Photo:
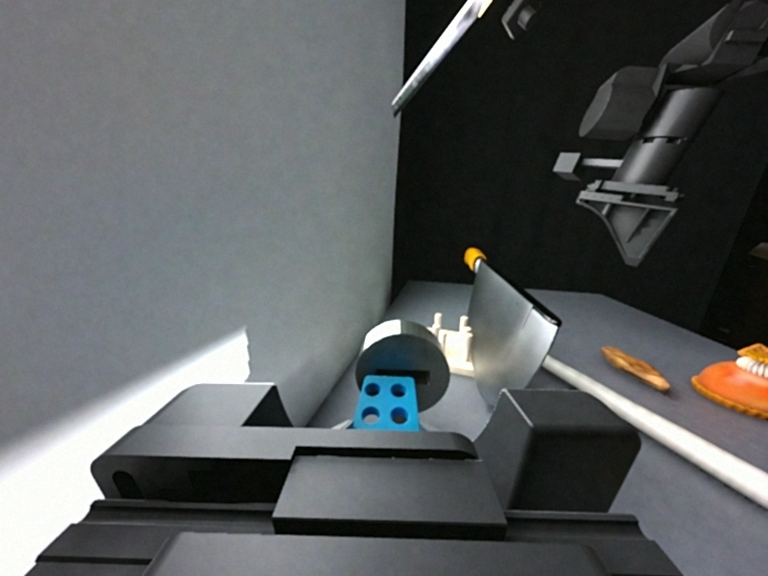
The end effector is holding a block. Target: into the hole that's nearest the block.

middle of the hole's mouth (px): (402, 376)
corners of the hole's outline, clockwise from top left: (375, 369), (430, 370), (429, 384), (375, 382)
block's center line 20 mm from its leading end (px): (388, 401)
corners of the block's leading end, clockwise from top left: (365, 375), (412, 376), (412, 384), (366, 383)
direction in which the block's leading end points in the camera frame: [0.06, -0.42, 0.90]
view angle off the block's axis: 48 degrees
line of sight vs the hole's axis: 37 degrees
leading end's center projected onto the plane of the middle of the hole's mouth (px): (389, 376)
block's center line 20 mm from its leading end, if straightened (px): (388, 398)
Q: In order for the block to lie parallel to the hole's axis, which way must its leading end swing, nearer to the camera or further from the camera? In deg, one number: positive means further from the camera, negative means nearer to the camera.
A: 10
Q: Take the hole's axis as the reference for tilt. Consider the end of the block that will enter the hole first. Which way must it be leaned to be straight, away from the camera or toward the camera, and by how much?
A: Away from the camera, 10°
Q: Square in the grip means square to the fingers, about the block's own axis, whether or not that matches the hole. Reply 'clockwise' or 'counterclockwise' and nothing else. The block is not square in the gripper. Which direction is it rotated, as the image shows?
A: counterclockwise
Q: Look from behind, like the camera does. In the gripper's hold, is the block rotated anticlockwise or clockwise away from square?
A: It's rotated anticlockwise by 2 degrees.
